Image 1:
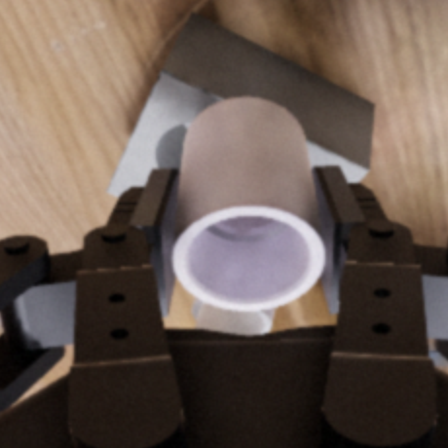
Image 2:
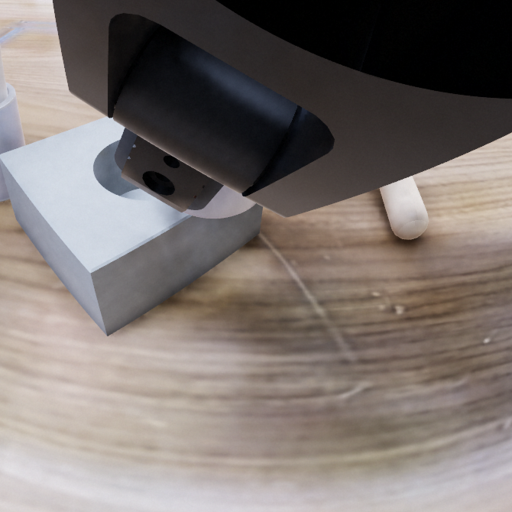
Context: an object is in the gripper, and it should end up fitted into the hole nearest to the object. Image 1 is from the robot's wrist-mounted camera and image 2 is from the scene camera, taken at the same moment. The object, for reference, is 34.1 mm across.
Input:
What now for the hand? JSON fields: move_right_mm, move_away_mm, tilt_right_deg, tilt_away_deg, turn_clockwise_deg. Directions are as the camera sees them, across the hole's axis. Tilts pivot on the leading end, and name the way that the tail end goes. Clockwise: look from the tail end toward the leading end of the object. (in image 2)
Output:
{"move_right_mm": -18.2, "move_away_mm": 24.2, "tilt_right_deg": -3, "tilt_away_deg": 16, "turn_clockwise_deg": 0}
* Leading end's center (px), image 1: (245, 148)
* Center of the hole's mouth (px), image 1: (212, 167)
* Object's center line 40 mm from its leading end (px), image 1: (248, 251)
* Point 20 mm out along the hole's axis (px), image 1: (197, 213)
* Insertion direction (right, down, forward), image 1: [0.20, -0.63, 0.75]
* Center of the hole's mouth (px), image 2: (150, 163)
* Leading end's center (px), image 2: (209, 167)
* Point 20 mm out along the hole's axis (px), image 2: (147, 113)
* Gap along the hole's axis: 15.6 mm
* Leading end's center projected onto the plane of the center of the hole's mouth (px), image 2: (208, 209)
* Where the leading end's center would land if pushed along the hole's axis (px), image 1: (256, 112)
